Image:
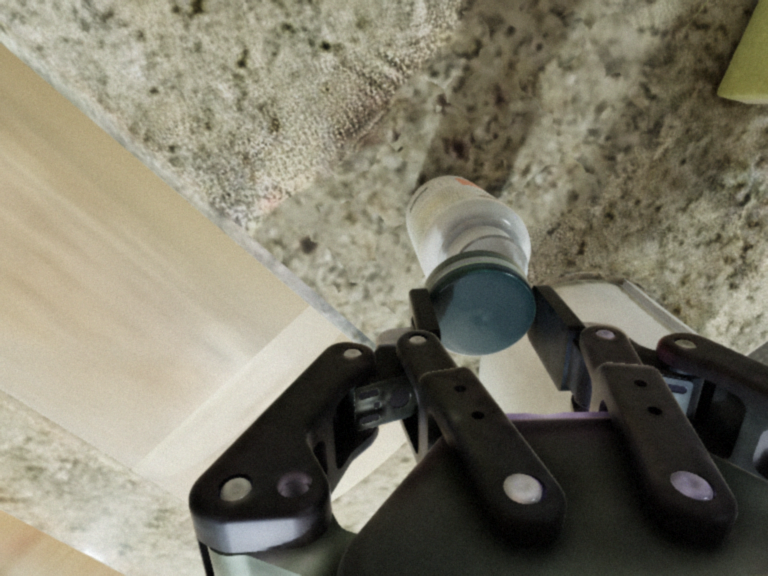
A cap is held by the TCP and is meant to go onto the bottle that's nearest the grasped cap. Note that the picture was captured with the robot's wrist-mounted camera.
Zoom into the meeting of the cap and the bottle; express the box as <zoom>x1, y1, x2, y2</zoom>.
<zoom>370, 190, 580, 400</zoom>
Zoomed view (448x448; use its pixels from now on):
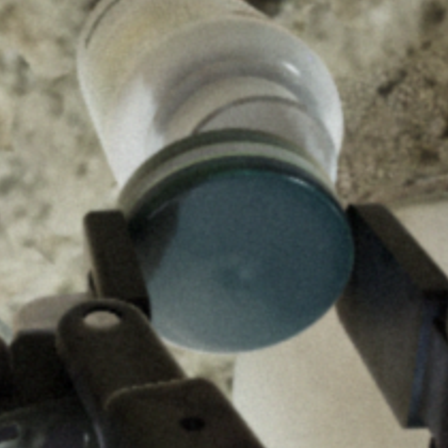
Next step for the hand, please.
Swing the cap's tail end 4 degrees right and 12 degrees up in the image, pivoting on its leading end. Shift the cap 0.009 m right and 0.004 m up in the image. Then guide it straight on.
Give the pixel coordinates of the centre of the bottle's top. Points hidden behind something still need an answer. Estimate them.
(255, 174)
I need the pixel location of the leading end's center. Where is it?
(223, 224)
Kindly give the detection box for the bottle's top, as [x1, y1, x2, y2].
[173, 94, 337, 250]
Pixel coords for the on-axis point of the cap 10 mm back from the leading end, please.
(231, 258)
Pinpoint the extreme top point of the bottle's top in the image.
(263, 94)
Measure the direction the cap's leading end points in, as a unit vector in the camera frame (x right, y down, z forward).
[0.02, -0.55, 0.83]
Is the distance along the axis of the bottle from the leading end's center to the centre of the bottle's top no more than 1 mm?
No
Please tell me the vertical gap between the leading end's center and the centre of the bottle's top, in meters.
0.015 m
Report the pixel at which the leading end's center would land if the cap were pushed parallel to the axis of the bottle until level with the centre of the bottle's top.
(205, 195)
